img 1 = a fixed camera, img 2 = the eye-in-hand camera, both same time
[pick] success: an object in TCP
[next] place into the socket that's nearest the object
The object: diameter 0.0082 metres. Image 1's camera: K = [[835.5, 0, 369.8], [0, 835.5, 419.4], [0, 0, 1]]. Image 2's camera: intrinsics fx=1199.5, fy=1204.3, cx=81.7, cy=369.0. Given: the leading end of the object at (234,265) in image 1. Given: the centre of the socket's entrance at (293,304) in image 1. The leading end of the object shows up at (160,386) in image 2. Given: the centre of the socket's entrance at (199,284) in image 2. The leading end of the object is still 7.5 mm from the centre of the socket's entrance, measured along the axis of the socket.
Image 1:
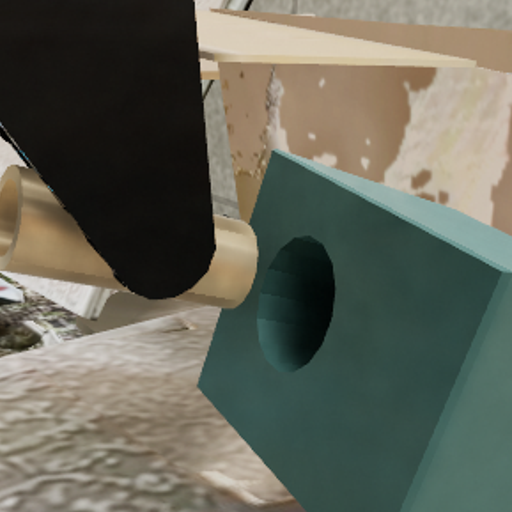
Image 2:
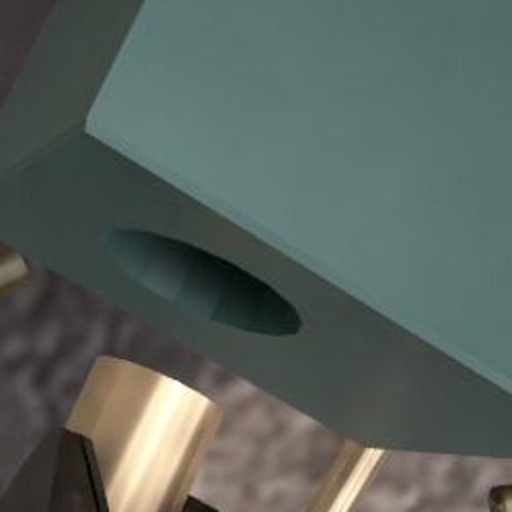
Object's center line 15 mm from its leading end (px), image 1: (77,232)
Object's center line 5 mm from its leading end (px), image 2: (125,462)
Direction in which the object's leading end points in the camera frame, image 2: [0.42, -0.90, 0.15]
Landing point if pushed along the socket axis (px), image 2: (210,277)
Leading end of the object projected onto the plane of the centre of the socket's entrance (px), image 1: (299,280)
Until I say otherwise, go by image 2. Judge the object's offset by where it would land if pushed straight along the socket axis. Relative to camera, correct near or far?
Far
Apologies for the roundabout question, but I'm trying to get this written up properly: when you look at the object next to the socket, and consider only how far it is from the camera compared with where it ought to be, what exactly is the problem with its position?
It's too close to the camera
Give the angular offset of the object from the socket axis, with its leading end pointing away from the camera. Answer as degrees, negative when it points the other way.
-1
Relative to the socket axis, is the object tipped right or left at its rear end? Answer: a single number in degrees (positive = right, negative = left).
1
